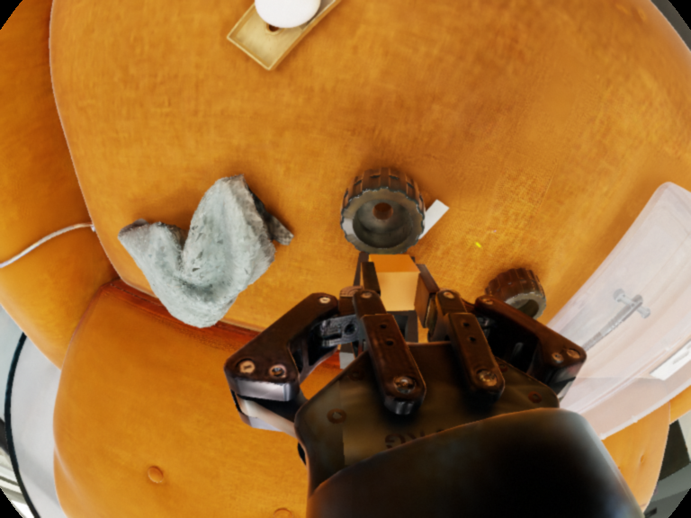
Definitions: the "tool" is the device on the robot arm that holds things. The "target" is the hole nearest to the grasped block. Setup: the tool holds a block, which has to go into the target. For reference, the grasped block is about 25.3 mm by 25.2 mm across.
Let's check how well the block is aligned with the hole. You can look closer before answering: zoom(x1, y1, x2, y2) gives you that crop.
zoom(320, 240, 460, 380)
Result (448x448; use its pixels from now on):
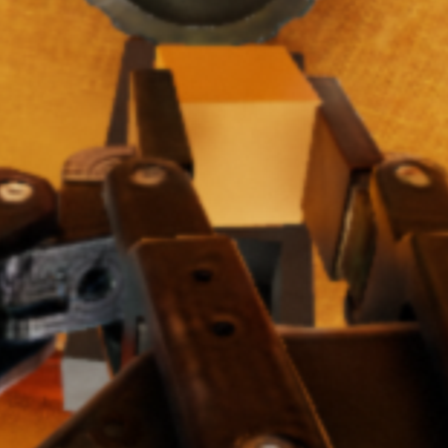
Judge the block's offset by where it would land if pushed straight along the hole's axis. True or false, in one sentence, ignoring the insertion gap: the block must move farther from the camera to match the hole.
False, it must not move farther from the camera.
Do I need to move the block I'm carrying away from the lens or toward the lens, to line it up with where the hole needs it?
I need to move it toward the lens.
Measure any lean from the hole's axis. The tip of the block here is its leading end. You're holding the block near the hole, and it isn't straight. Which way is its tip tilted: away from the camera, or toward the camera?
toward
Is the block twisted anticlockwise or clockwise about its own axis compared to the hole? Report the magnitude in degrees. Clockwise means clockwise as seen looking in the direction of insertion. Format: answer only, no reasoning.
13 degrees anticlockwise
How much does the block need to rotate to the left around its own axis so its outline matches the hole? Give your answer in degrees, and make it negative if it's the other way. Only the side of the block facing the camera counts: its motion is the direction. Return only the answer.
13
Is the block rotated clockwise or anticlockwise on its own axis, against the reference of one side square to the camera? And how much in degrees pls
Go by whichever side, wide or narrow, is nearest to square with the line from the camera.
15 degrees anticlockwise
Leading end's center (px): [221, 191]
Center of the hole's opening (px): [211, 288]
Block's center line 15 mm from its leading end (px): [229, 122]
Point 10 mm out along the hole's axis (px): [216, 258]
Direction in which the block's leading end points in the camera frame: [-0.03, 0.92, 0.39]
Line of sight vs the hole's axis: 38 degrees
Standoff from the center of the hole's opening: 23.1 mm
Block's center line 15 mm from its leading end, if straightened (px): [229, 134]
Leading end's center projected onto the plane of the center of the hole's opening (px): [211, 266]
